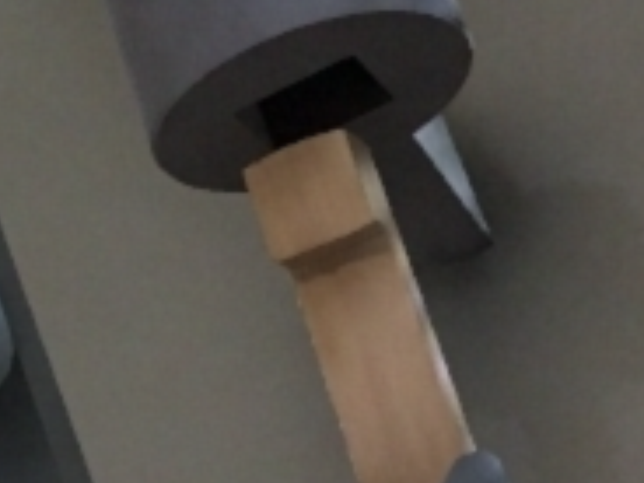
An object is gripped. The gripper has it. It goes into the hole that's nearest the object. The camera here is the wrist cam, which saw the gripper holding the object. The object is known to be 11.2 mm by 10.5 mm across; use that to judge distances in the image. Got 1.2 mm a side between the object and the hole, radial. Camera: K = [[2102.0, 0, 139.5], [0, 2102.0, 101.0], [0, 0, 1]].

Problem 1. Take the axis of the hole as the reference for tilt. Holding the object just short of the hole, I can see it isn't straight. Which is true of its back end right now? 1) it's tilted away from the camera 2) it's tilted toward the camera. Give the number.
1

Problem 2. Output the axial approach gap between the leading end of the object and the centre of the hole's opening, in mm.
2.0 mm

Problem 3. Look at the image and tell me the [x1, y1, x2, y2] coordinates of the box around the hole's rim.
[230, 54, 395, 155]

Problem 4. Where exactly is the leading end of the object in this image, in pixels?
(302, 148)

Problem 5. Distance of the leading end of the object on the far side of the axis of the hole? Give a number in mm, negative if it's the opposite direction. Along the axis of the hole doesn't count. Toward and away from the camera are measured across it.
3.9

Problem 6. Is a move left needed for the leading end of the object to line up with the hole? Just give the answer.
No

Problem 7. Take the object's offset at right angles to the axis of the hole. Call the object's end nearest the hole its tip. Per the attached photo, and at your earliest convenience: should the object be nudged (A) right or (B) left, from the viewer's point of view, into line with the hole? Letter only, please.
A

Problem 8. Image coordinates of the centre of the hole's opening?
(314, 106)

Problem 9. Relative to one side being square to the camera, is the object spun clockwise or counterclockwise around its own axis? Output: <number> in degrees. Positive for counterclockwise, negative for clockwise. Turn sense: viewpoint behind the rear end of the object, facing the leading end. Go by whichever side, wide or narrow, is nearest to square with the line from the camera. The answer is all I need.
12

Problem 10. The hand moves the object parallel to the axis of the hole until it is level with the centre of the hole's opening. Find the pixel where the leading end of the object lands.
(296, 131)

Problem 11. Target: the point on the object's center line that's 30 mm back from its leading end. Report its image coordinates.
(397, 424)

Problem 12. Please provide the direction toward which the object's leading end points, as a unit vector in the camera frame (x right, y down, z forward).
[-0.28, -0.89, 0.36]

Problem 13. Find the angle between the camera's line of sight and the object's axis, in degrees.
72°

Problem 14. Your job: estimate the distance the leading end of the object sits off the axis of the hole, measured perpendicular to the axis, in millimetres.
4.7 mm
